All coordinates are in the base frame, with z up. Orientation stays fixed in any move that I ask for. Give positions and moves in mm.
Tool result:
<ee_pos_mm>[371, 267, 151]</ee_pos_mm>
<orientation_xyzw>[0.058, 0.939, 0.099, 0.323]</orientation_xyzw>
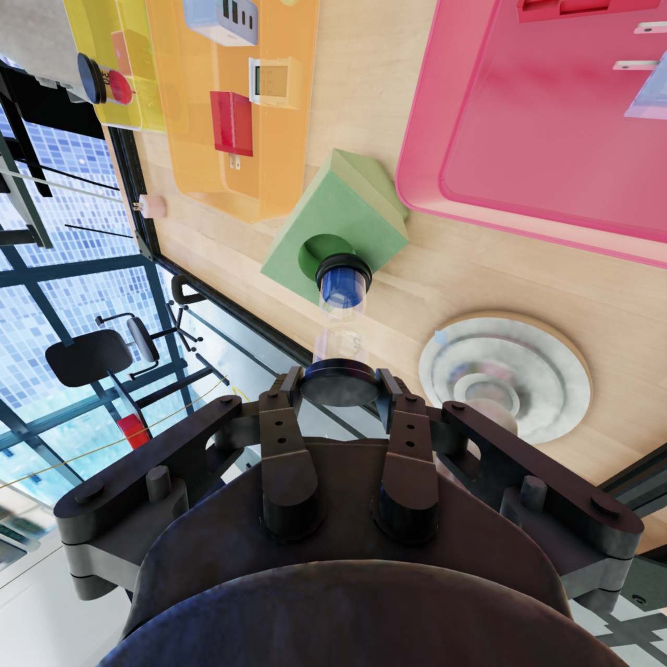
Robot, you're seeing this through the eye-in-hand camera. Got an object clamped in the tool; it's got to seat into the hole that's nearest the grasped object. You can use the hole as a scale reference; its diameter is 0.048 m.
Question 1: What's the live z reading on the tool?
151 mm
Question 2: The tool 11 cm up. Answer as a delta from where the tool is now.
[0, 0, 110]
